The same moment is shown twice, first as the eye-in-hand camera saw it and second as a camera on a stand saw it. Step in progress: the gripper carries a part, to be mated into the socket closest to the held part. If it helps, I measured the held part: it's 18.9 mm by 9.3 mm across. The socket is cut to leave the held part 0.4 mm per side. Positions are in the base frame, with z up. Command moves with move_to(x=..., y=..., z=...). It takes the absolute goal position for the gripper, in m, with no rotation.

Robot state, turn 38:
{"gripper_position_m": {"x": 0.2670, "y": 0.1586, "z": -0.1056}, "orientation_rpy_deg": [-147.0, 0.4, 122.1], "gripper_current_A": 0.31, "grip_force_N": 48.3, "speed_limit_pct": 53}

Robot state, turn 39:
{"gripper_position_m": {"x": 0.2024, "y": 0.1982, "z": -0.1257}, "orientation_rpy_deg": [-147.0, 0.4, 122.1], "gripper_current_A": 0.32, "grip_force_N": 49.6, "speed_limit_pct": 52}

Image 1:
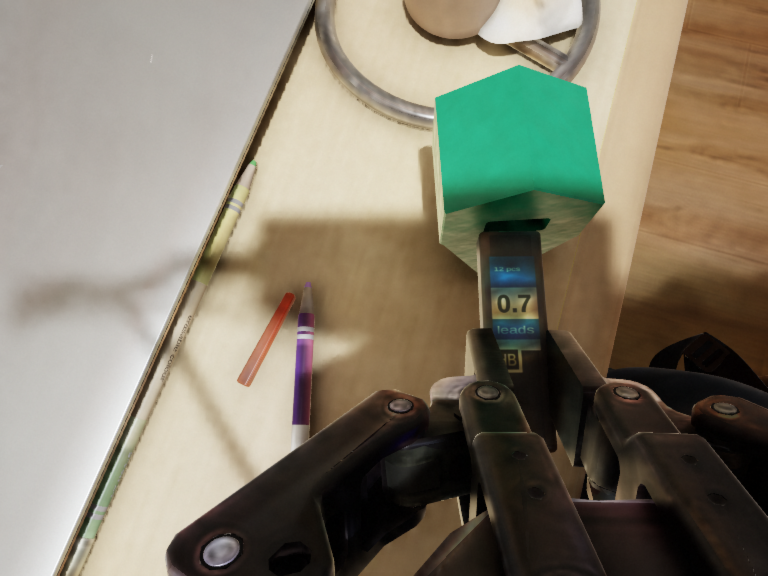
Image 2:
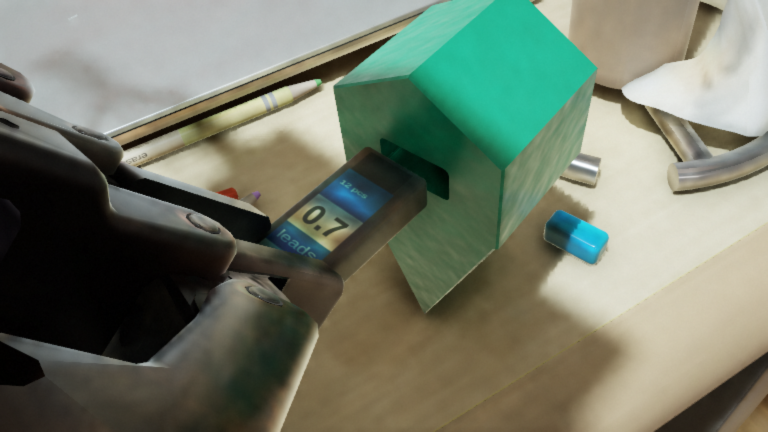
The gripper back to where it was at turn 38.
move_to(x=0.2670, y=0.1586, z=-0.1056)
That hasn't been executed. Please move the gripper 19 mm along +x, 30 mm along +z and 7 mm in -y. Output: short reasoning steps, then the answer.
Now at {"x": 0.2024, "y": 0.1982, "z": -0.1257}
Move by {"x": 0.0190, "y": -0.0070, "z": 0.0300}
x: 0.2024 + 0.0190 = 0.2214
y: 0.1982 - 0.0070 = 0.1912
z: -0.1257 + 0.0300 = -0.0957
Final answer: move_to(x=0.2214, y=0.1912, z=-0.0957)
